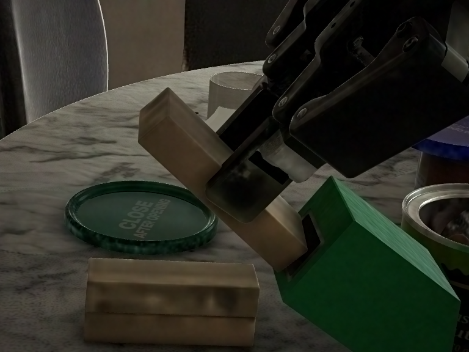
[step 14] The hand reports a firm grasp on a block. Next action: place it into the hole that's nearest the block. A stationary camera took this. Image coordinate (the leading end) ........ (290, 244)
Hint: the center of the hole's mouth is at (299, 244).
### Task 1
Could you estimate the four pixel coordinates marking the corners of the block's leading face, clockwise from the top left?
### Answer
(272, 237), (301, 215), (309, 251), (278, 274)

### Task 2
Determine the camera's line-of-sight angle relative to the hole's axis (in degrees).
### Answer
67.6

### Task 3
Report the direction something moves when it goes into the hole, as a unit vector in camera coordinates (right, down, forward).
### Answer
[0.77, 0.57, 0.30]

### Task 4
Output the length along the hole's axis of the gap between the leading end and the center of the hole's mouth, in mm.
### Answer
1.9

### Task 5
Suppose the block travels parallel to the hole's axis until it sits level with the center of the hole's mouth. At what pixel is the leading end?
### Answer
(293, 246)

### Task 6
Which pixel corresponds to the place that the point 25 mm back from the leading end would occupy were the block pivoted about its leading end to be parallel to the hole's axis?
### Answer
(240, 207)

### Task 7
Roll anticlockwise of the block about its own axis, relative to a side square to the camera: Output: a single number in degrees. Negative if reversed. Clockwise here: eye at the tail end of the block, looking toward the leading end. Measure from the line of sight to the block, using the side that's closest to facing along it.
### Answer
-19.1

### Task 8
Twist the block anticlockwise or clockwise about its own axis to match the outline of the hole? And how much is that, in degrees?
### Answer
7.8° anticlockwise

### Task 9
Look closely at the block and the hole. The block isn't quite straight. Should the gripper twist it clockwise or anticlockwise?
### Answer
anticlockwise

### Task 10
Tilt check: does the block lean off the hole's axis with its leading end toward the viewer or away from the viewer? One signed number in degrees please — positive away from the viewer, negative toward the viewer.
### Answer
6.7

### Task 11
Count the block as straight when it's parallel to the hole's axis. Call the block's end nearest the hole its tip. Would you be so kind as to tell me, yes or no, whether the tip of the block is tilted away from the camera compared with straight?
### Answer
Yes

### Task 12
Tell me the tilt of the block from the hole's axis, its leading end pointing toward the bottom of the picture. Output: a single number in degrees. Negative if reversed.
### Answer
6.3

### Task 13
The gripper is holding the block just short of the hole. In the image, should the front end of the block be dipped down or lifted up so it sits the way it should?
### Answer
up

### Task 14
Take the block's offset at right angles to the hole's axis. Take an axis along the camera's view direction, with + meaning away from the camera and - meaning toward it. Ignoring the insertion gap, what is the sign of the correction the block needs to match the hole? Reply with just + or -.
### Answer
-

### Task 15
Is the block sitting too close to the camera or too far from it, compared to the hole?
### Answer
Too far
